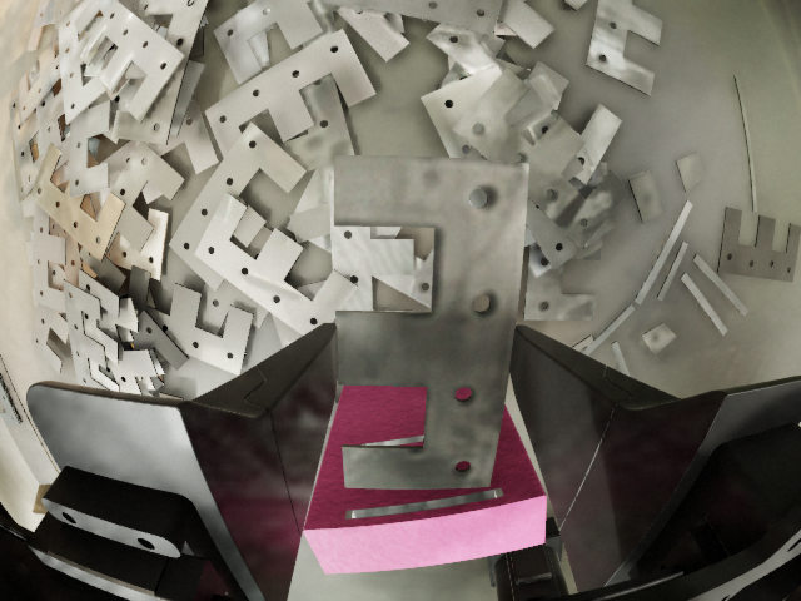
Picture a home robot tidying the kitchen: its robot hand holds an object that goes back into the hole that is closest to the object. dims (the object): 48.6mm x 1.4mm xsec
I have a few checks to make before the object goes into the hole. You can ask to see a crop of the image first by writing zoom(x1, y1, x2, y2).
zoom(160, 101, 660, 601)
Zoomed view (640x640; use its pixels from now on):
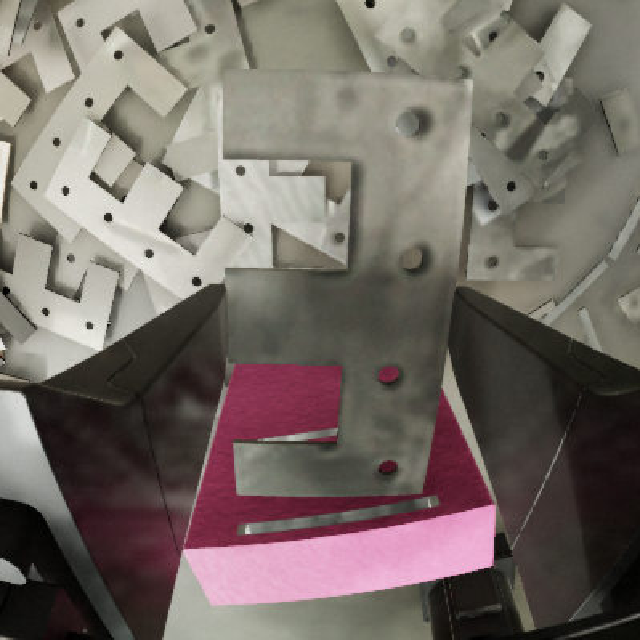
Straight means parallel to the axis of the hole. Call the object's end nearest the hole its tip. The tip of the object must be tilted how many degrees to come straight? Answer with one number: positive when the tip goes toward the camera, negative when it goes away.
+3°
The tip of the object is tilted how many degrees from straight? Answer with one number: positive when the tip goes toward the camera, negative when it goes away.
-3°
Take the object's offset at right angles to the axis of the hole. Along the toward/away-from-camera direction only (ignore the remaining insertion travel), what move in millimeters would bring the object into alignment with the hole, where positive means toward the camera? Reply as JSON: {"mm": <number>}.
{"mm": -1.5}
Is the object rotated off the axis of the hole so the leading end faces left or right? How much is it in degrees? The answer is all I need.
Left, 12°
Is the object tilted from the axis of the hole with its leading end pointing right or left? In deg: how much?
Left, 12°
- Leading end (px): [330, 495]
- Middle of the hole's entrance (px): [337, 518]
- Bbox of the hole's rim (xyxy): [245, 496, 431, 534]
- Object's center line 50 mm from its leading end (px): [340, 323]
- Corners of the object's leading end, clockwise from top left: [237, 491], [421, 490], [422, 493], [236, 494]
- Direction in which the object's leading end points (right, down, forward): [-0.02, 0.96, 0.29]
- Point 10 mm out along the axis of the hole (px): [331, 492]
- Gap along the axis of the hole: 10.6 mm
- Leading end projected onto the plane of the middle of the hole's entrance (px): [336, 522]
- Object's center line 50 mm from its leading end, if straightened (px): [291, 324]
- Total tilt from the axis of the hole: 12°
